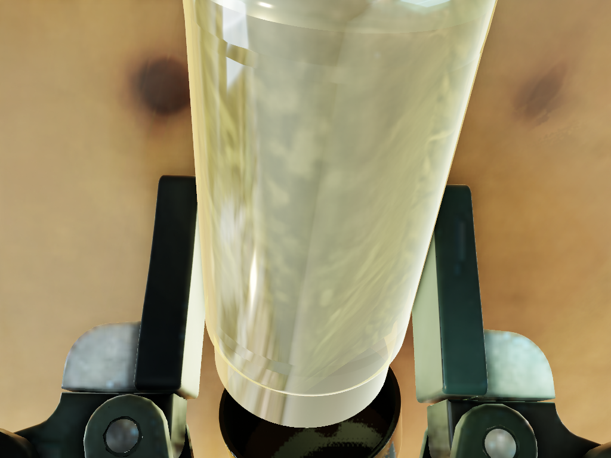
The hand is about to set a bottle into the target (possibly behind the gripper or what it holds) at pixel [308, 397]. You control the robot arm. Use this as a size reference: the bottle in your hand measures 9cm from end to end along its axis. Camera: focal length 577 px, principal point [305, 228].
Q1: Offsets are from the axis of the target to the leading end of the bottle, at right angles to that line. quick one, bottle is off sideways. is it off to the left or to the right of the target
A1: to the right
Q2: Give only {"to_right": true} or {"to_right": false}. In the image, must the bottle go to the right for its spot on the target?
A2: {"to_right": false}
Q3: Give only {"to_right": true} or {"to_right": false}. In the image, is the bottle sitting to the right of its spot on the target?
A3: {"to_right": true}
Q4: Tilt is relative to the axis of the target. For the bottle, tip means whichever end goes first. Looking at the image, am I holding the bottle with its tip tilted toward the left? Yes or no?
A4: Yes
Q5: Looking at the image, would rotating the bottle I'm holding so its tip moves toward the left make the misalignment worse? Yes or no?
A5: Yes
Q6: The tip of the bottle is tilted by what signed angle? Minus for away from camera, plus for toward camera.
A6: -7°
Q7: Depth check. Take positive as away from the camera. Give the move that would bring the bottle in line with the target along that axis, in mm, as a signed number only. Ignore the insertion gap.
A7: -2
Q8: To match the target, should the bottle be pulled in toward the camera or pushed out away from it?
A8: Pulled in
